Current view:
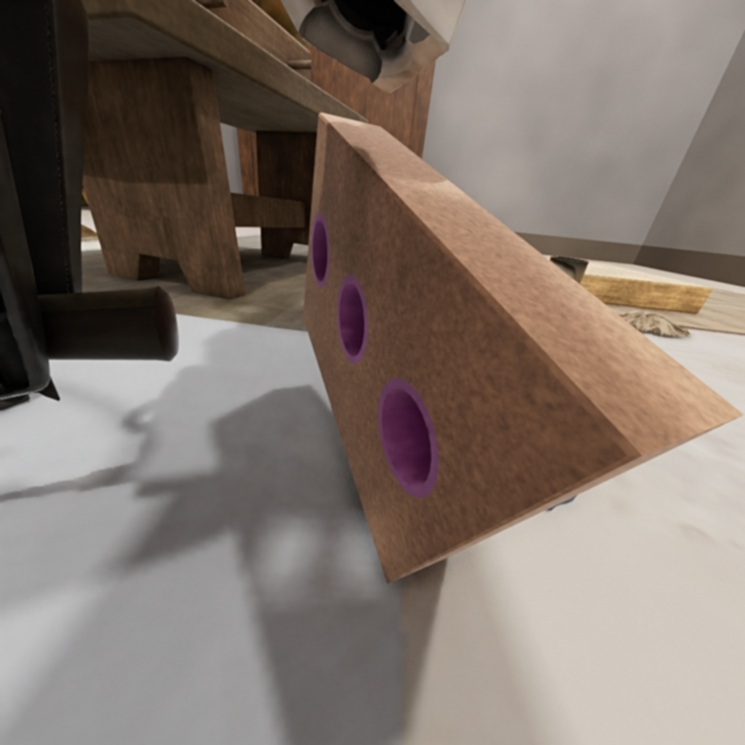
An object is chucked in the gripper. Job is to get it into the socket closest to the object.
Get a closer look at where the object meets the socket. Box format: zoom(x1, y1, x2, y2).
zoom(0, 100, 450, 550)
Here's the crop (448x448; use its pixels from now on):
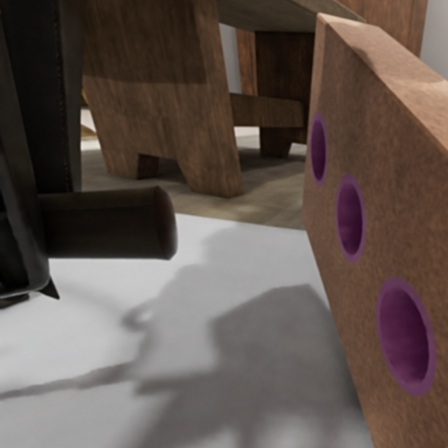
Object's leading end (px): (174, 223)
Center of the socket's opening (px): (348, 219)
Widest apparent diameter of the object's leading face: 70 px
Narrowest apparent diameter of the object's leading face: 13 px
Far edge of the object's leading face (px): (179, 223)
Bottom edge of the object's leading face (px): (179, 257)
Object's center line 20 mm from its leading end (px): (70, 226)
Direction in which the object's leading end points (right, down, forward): [0.91, -0.10, 0.40]
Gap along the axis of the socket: 48.6 mm
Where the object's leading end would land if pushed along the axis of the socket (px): (353, 216)
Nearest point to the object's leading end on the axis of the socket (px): (177, 227)
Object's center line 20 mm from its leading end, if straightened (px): (71, 227)

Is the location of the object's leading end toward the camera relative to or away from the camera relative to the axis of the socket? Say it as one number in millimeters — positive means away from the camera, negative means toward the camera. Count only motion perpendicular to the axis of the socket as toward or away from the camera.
-4.3

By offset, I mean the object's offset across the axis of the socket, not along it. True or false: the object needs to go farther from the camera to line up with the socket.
True

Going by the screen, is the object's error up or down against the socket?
The error is up on the screen.

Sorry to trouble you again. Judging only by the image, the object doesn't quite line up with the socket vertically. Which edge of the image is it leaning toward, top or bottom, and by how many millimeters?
Top, 1.0 mm

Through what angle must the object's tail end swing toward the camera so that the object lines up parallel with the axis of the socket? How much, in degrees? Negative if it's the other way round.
-1

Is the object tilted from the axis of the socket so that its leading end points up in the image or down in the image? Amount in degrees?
Down, 1°
